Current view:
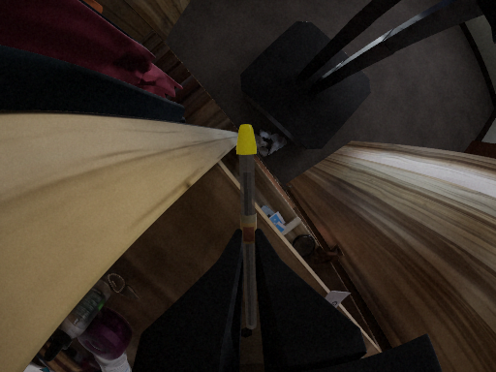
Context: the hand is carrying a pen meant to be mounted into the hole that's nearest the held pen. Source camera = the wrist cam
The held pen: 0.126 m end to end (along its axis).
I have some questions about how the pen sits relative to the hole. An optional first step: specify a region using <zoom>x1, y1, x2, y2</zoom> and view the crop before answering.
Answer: <zoom>200, 272, 300, 372</zoom>
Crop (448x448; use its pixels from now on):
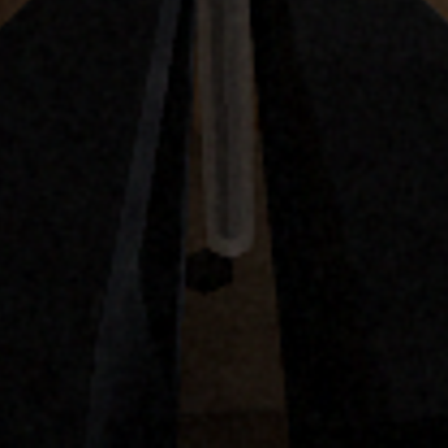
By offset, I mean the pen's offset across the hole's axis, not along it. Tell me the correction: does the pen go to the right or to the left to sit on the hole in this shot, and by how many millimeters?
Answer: To the left, 4 millimeters
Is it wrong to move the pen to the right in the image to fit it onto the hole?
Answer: Yes
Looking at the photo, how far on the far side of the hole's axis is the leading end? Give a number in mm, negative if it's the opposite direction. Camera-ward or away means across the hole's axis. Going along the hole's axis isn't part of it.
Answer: -5
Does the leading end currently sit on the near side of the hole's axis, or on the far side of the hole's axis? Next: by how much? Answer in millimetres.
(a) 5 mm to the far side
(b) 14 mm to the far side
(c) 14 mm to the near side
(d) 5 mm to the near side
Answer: d
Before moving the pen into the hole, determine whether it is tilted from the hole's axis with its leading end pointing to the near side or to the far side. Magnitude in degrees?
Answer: 0.0°
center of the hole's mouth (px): (205, 270)
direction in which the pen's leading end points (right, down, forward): [0.03, 0.97, 0.24]
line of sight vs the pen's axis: 38.9°
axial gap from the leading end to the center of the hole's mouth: 13 mm
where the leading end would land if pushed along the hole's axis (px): (232, 291)
